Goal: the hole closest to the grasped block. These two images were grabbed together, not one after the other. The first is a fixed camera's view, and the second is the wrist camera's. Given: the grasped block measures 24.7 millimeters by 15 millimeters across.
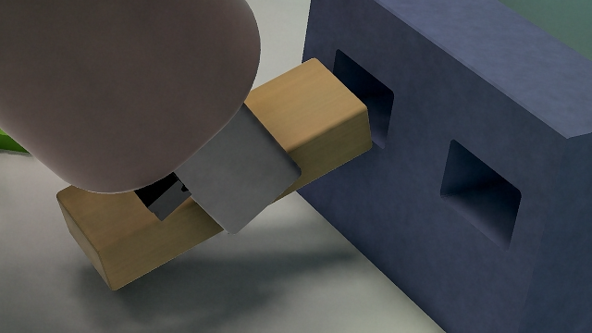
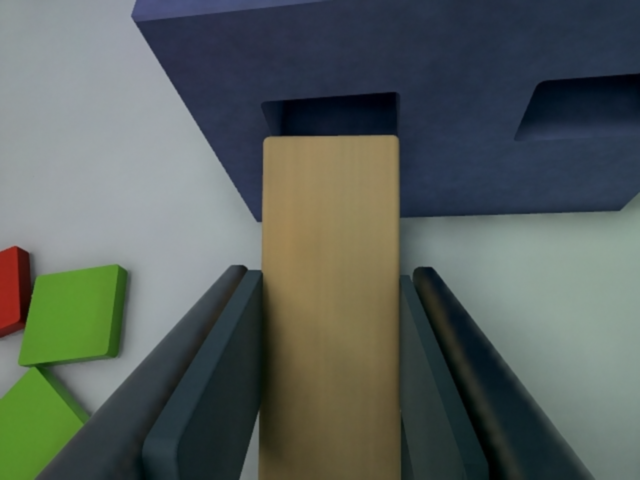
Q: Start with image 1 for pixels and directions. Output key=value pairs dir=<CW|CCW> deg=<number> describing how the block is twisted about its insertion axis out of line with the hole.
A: dir=CW deg=5
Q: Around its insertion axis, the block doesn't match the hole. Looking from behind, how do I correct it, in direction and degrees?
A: Counter-clockwise by 5°
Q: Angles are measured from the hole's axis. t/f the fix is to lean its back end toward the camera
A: true
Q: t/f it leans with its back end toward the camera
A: false
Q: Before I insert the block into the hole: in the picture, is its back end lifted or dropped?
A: Dropped
